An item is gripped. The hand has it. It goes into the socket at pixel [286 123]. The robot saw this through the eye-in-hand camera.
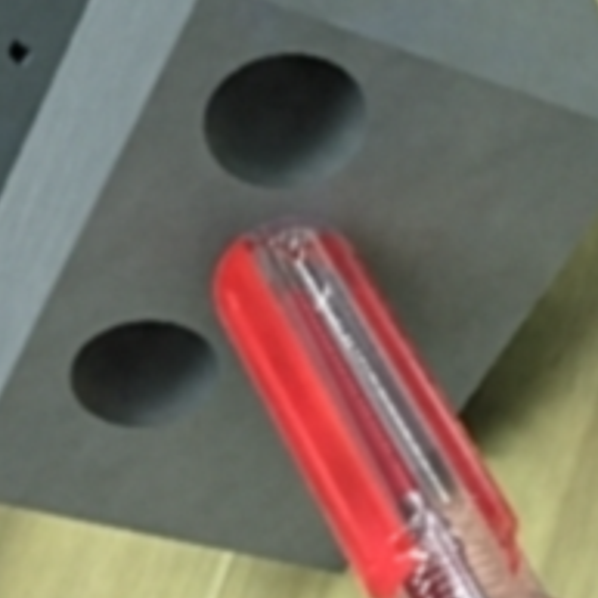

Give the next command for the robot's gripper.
Tilt the item's back end 15° left and 5° towards the camera, pivoting on its leading end. Shift the item 5 mm right and 23 mm towards the camera. Then guide it straight in.

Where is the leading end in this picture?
(272, 258)

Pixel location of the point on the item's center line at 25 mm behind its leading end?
(336, 370)

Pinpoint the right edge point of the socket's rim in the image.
(369, 109)

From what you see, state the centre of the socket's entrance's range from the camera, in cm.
26.8 cm

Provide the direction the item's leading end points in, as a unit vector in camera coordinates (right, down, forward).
[-0.43, -0.69, 0.59]

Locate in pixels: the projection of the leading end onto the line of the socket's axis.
(288, 131)

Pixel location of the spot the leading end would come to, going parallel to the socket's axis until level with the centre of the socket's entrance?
(271, 250)
